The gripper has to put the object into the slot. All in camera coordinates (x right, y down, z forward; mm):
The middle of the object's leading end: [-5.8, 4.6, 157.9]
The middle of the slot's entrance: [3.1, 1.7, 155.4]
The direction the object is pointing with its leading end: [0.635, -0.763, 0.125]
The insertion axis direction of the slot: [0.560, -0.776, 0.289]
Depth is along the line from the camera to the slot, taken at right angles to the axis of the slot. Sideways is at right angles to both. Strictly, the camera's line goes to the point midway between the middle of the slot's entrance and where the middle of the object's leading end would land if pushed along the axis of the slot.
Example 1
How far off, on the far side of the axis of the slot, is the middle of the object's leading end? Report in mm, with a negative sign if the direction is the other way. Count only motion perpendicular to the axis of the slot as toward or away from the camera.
5
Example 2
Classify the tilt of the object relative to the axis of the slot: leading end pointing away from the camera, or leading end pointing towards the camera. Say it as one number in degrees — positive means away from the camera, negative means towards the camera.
-9.6
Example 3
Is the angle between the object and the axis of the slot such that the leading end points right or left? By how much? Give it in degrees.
Right, 3.9 deg
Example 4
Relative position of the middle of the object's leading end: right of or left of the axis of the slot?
Left
